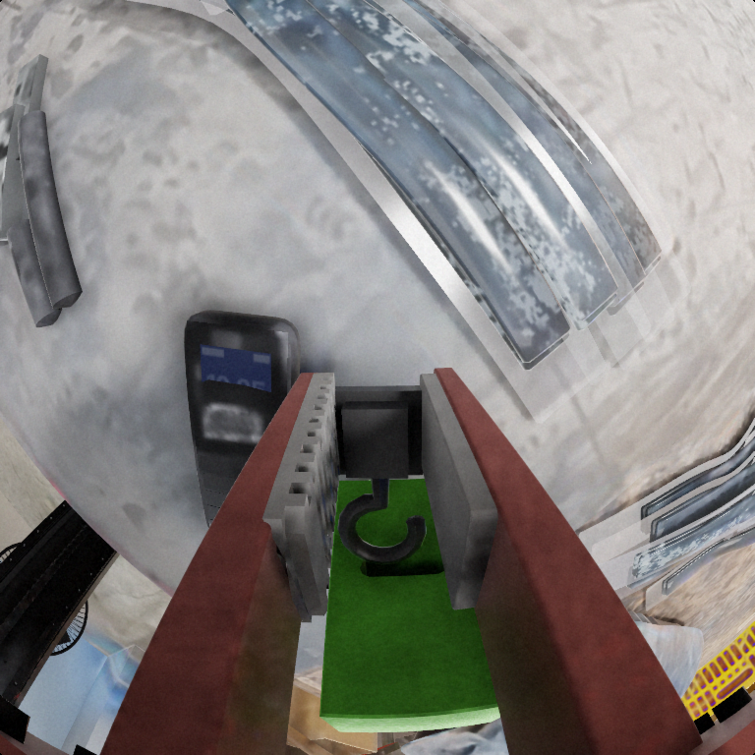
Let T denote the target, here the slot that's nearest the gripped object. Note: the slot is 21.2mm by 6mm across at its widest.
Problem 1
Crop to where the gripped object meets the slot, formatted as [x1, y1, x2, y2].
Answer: [240, 320, 520, 600]
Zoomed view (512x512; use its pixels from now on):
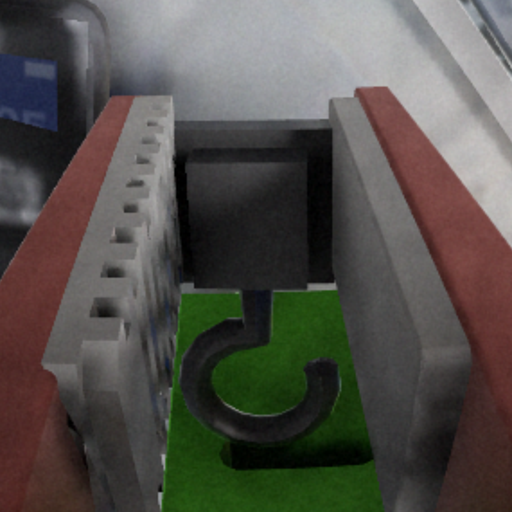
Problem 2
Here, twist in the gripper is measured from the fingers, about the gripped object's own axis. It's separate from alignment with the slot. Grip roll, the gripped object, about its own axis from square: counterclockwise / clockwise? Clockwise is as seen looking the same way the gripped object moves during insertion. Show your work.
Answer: Across its leading end, its midline runs from (223, 442) to (299, 444)
Square in the fingers, that would run from (223, 445) to (299, 442)
So it's rolled about 6° clockwise
Answer: Clockwise
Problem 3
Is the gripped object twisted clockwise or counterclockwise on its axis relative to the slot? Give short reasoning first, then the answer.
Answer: Across its leading end, its midline runs from (223, 442) to (299, 444)
Matched to the slot, that would run from (223, 444) to (299, 442)
So it's rolled about 5° clockwise
Answer: Clockwise
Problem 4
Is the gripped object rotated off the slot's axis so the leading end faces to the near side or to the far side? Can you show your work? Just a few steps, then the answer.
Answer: If it were straight, the gripped object would be seen about 31° from end-on
It's seen about 48° from end-on
Its tail end leans 48 - 31 = 17° to the far side, so its leading end points to the near side
Answer: Near side
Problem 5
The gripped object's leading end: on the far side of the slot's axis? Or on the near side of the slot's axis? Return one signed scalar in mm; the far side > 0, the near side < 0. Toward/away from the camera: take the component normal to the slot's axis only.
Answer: -0.2
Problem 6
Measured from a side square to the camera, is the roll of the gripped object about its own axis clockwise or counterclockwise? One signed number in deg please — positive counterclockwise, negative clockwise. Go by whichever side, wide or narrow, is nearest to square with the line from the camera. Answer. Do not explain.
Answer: -5
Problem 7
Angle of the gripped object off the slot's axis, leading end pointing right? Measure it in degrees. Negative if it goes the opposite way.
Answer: 1
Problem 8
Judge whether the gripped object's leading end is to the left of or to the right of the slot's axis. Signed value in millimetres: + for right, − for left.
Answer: -5.0
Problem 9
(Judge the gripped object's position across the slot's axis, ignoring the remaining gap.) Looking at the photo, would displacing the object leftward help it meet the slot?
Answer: No
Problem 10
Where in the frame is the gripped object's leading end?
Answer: (261, 444)
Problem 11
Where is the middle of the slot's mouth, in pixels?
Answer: (298, 449)
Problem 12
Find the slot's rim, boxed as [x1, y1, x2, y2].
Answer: [221, 427, 377, 469]
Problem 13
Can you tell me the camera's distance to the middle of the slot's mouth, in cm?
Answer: 9.4 cm
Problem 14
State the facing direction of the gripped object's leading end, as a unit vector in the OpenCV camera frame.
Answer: [0.03, 0.97, 0.23]
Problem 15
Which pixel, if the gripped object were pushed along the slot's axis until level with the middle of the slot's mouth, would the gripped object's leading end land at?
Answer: (261, 450)
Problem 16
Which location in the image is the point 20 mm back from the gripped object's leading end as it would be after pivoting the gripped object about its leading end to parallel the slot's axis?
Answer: (259, 351)
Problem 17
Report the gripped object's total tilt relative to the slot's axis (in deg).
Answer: 17
